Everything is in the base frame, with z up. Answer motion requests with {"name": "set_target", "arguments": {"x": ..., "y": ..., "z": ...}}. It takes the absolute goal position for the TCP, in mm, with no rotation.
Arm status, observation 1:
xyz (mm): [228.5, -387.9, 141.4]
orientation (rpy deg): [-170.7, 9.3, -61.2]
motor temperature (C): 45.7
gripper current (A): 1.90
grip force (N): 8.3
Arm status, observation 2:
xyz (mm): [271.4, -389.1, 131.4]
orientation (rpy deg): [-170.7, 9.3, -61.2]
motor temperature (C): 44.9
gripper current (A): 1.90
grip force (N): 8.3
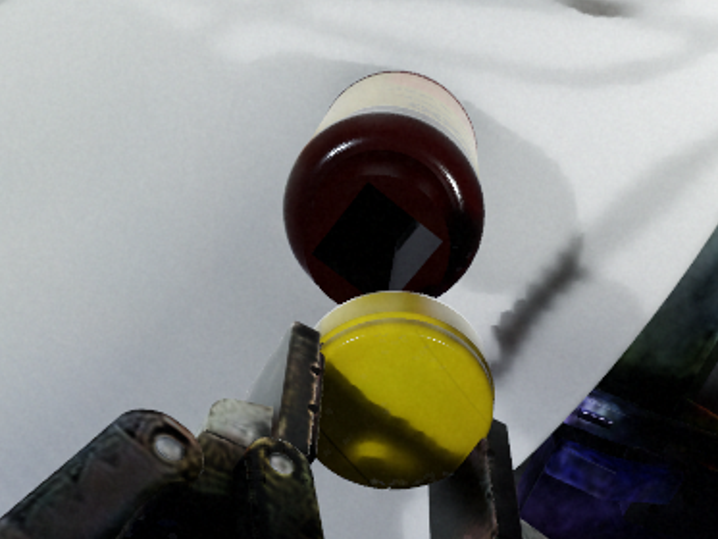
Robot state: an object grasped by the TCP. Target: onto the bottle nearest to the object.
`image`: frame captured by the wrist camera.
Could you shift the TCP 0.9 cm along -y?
{"name": "set_target", "arguments": {"x": 271.4, "y": -398.1, "z": 131.4}}
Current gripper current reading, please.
1.90 A
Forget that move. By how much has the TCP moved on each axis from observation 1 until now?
[42.9, -1.2, -10.0]
